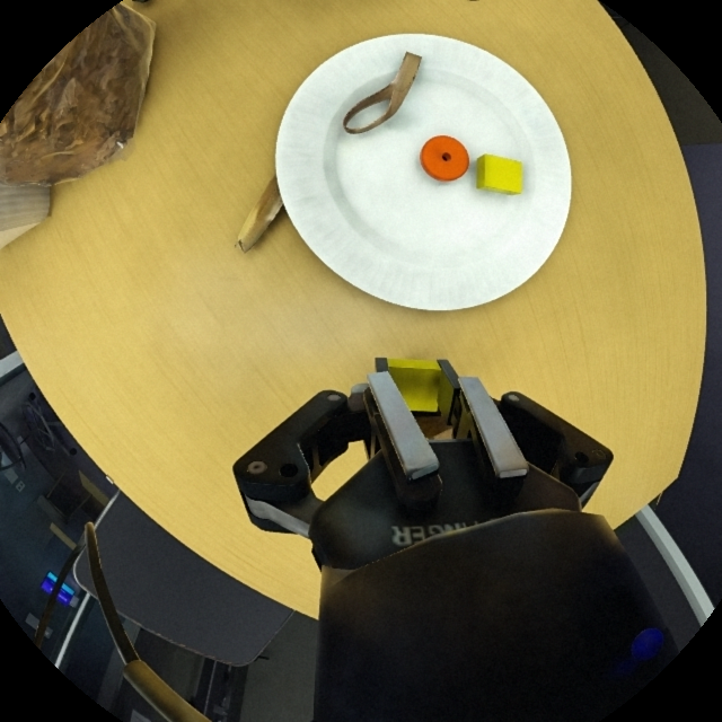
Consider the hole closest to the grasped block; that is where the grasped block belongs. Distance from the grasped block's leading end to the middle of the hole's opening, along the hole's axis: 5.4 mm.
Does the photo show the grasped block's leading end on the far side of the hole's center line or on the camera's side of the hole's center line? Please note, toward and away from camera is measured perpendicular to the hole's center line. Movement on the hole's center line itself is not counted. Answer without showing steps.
Camera's side
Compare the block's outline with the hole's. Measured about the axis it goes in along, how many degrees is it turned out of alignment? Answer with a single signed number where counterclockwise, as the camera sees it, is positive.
-6 degrees
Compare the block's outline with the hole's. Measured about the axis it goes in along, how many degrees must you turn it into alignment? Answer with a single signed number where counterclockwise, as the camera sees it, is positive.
+6 degrees
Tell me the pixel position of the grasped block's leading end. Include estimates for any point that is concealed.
(409, 405)
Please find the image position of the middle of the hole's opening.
(419, 410)
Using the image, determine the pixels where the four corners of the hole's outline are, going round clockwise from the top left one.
(391, 404), (443, 404), (448, 416), (394, 417)
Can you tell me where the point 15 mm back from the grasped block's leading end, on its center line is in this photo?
(411, 382)
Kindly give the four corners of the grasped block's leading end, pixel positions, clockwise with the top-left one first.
(383, 398), (434, 401), (437, 412), (382, 409)
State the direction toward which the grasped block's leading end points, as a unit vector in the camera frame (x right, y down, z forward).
[-0.02, 0.92, 0.39]
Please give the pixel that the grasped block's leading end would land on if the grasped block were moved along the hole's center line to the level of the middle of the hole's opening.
(408, 412)
